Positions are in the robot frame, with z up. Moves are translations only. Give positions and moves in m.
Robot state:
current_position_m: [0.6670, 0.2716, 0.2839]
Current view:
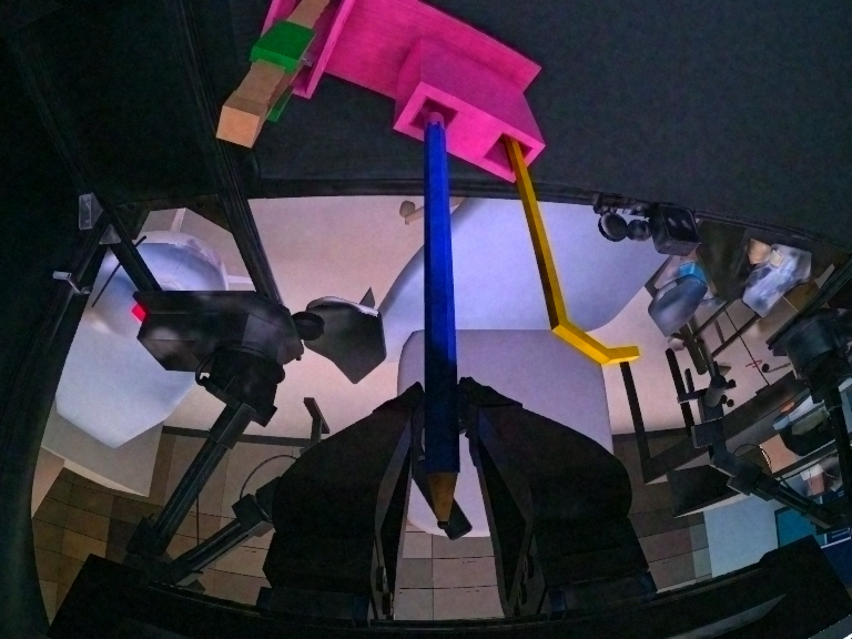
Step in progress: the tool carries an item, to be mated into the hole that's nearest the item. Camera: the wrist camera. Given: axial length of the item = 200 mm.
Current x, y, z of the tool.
[0.6670, 0.2716, 0.2839]
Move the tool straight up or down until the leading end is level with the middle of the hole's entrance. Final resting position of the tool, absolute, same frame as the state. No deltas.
[0.6670, 0.2716, 0.2827]
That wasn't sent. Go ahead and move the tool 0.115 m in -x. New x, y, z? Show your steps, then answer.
Now at [0.6670, 0.2716, 0.2839]
Move by [-0.1150, 0.0000, 0.0000]
x: 0.6670 - 0.1150 = 0.5520
y: 0.2716 + 0.0000 = 0.2716
z: 0.2839 + 0.0000 = 0.2839
Answer: [0.5520, 0.2716, 0.2839]
